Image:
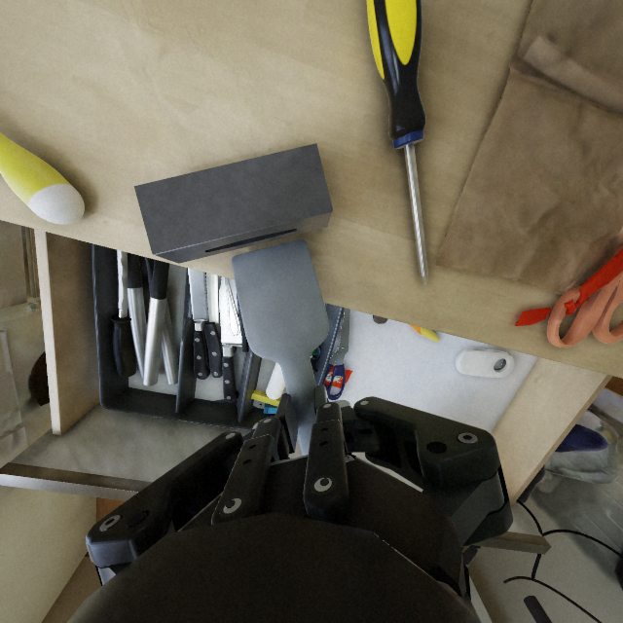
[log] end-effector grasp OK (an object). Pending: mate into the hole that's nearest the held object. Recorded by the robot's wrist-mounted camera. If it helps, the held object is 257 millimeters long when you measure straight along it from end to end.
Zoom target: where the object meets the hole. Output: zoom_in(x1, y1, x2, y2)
zoom_in(120, 200, 390, 470)
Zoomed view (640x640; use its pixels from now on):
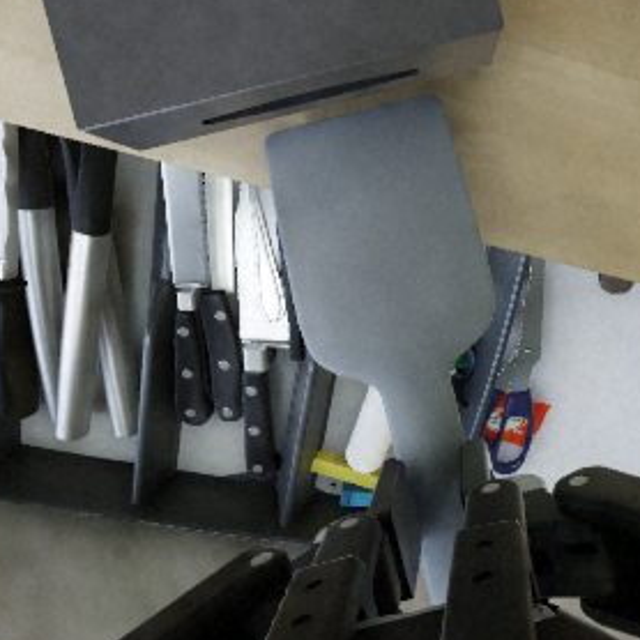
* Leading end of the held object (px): [349, 112]
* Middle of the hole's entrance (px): [311, 96]
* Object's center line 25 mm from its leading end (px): [369, 193]
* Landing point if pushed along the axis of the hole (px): [347, 104]
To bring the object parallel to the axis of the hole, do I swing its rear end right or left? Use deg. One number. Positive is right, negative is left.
0
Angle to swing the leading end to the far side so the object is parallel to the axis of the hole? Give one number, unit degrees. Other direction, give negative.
-6
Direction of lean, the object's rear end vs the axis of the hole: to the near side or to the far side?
Near side
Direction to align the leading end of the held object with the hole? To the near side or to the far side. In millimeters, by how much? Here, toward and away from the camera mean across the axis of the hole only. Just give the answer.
14.1 mm to the near side
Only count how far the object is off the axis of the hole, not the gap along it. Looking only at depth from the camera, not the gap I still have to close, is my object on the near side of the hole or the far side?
It's on the far side.
